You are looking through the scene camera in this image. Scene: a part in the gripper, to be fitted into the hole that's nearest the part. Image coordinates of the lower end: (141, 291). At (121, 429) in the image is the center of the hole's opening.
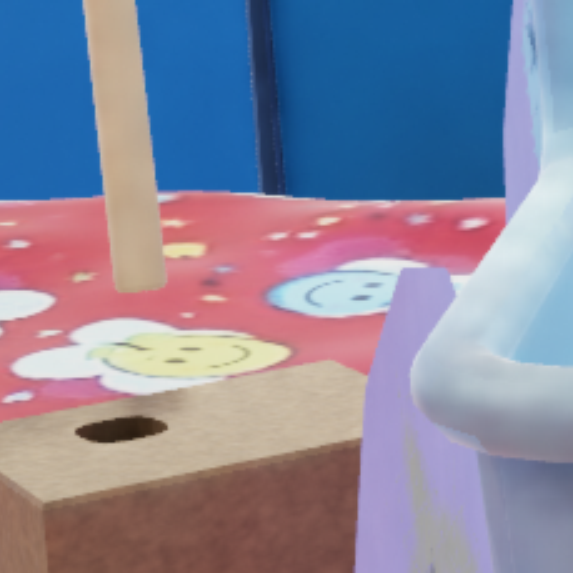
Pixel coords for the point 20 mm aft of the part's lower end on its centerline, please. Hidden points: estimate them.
(118, 81)
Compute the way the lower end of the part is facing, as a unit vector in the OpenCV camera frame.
[0.12, 0.99, -0.11]
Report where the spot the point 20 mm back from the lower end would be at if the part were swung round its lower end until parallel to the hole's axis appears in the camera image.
(125, 82)
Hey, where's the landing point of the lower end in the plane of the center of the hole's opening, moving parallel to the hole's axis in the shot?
(150, 409)
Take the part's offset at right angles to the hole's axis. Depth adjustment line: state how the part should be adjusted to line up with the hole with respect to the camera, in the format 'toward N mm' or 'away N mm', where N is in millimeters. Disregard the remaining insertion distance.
toward 6 mm
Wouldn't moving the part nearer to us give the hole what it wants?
Yes
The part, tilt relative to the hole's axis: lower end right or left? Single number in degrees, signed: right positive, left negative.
2
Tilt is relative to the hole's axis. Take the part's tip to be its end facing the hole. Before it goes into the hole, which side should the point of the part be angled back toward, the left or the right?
It should be angled back toward the left.
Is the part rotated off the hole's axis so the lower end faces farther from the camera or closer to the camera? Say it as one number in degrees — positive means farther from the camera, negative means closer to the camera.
-13
